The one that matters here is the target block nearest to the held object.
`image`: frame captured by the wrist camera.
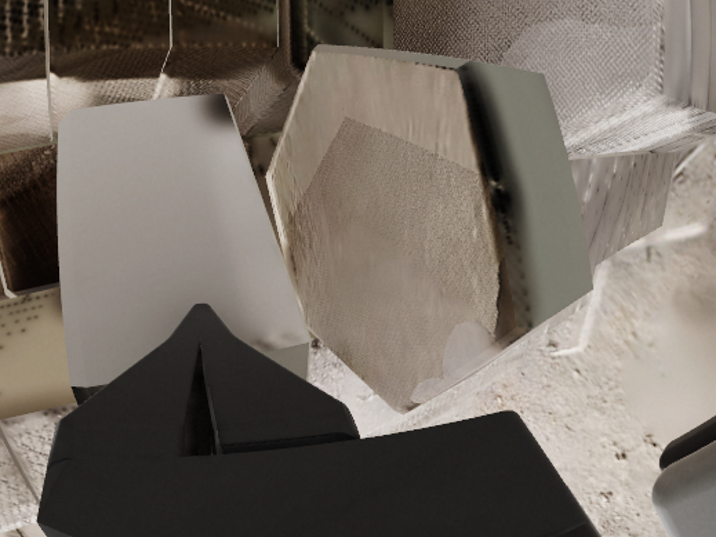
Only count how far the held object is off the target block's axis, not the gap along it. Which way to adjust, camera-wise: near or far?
Near.

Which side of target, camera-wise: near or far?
Far.

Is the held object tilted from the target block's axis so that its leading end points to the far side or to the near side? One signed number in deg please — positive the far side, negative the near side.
-9

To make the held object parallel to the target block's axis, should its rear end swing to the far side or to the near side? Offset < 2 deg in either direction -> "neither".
Near side

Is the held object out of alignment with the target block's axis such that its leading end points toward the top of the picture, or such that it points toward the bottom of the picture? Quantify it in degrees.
4 deg down

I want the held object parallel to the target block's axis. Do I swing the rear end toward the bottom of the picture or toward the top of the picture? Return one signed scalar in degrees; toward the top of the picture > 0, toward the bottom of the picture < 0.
-4

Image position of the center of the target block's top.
[356, 229]

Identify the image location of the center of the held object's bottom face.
[234, 311]

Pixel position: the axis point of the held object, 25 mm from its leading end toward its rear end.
[189, 319]

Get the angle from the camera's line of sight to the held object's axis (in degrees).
79

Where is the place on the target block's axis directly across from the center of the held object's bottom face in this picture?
[239, 255]

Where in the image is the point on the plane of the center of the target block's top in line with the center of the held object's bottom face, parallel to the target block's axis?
[342, 281]
